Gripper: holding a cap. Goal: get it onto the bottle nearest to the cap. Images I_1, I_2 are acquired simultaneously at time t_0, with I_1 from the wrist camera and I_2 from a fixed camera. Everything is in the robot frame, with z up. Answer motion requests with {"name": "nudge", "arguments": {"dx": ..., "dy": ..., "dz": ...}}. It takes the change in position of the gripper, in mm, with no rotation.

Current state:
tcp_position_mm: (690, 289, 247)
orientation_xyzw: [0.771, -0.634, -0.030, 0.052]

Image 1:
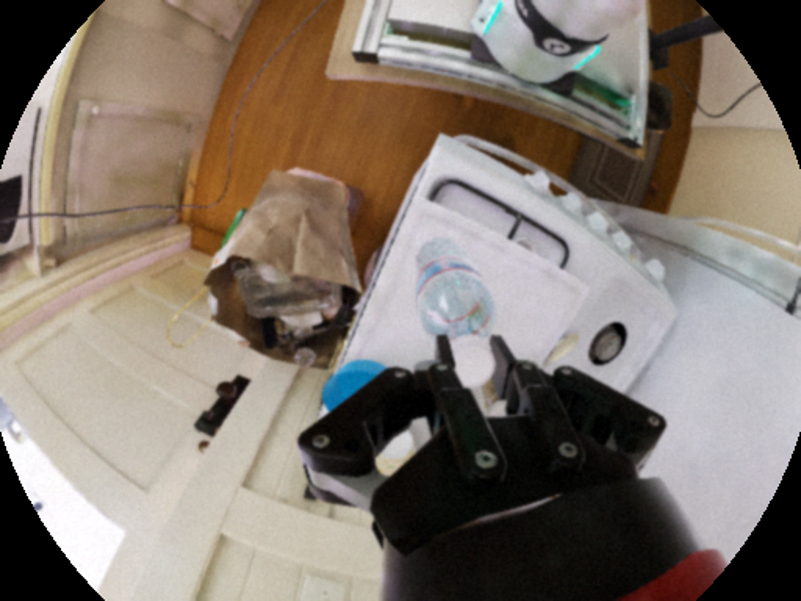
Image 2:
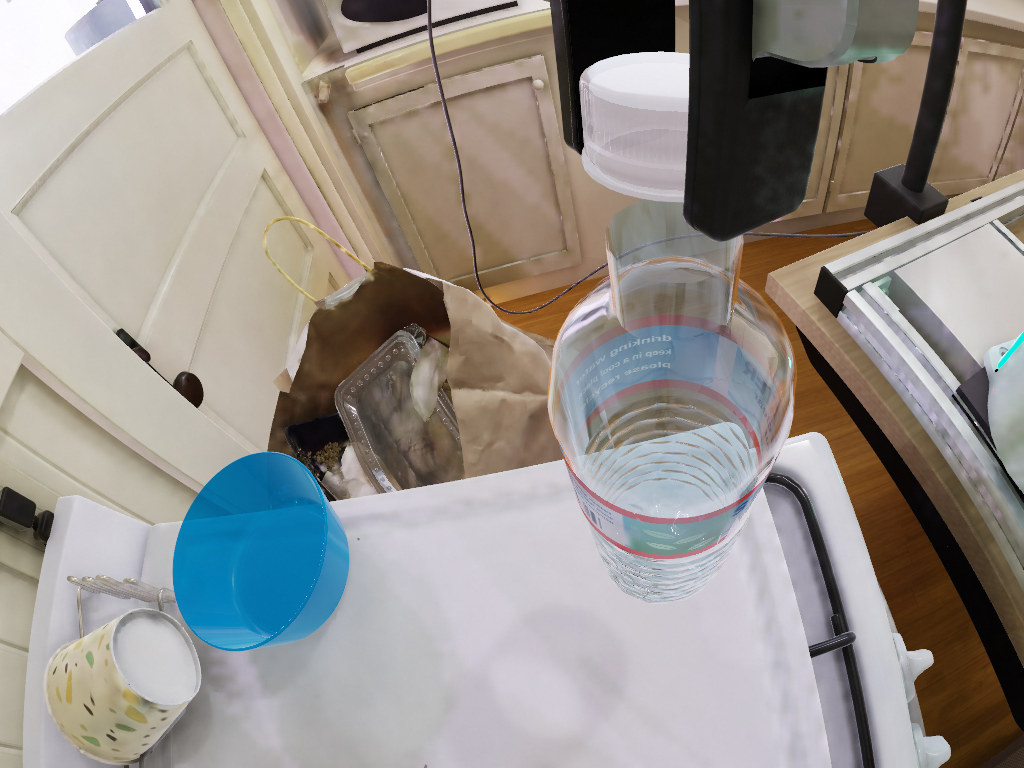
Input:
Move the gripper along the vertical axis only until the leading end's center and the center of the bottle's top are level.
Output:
{"name": "nudge", "arguments": {"dx": 0, "dy": 0, "dz": -14}}

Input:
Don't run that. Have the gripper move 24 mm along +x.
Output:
{"name": "nudge", "arguments": {"dx": 24, "dy": 0, "dz": 0}}

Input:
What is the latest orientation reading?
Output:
[0.771, -0.634, -0.030, 0.052]
